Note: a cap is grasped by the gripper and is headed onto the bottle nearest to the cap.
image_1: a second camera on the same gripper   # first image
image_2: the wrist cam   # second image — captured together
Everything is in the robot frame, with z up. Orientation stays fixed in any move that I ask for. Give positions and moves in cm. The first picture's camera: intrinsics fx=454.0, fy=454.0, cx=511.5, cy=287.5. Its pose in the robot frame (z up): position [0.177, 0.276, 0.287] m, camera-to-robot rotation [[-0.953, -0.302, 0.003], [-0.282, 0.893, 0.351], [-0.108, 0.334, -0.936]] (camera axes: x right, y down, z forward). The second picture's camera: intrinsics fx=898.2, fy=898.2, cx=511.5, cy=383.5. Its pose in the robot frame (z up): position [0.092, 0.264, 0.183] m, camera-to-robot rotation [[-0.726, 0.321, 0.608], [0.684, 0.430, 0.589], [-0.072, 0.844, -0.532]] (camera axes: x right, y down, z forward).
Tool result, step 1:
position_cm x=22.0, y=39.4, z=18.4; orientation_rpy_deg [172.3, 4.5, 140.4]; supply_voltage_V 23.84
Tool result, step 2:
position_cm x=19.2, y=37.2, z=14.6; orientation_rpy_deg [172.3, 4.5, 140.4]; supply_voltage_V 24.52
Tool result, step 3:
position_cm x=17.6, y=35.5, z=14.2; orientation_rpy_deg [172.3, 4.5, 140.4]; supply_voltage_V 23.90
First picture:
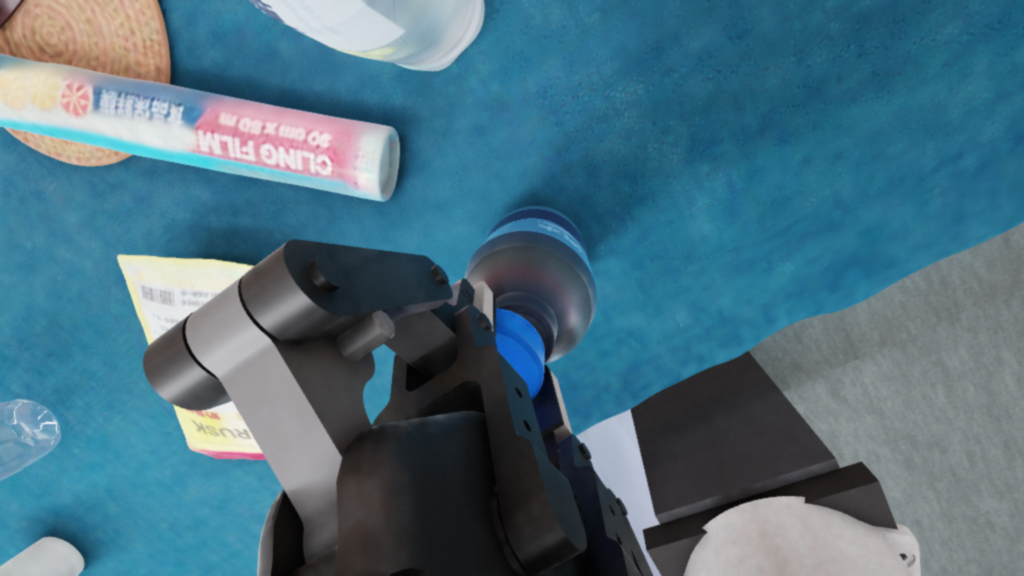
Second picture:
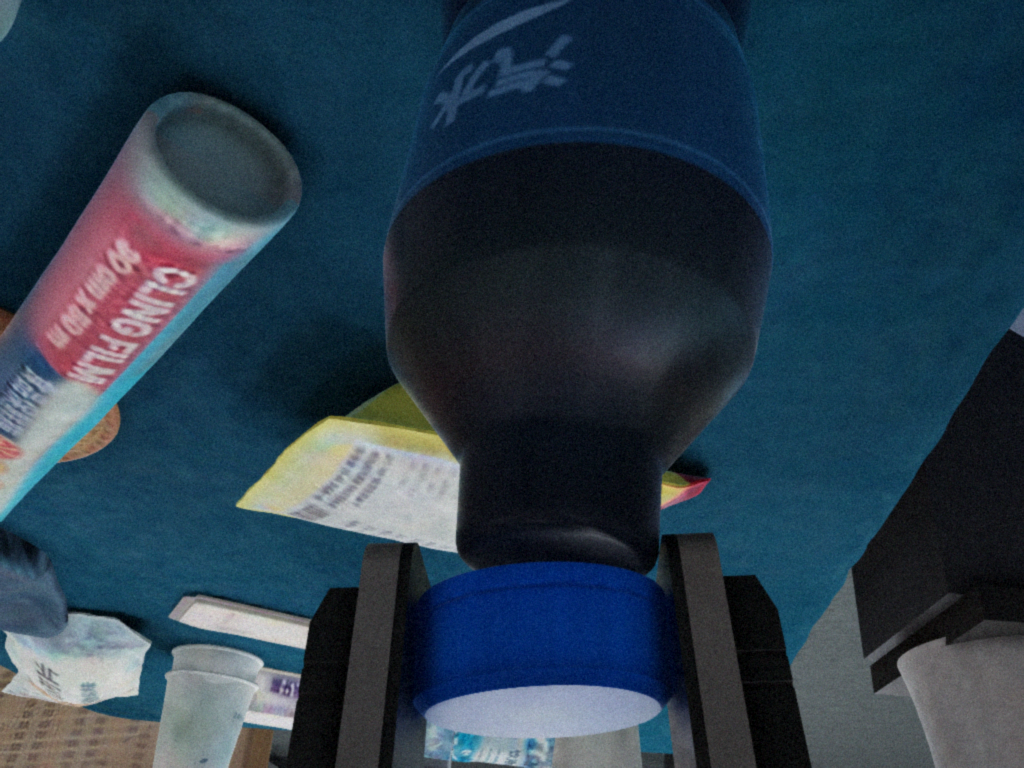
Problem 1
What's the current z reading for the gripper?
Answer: 14.2

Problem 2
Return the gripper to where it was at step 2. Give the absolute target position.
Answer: x=19.2, y=37.2, z=14.6

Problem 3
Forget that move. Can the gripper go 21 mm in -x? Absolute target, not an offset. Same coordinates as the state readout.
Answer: x=15.5, y=35.5, z=14.2
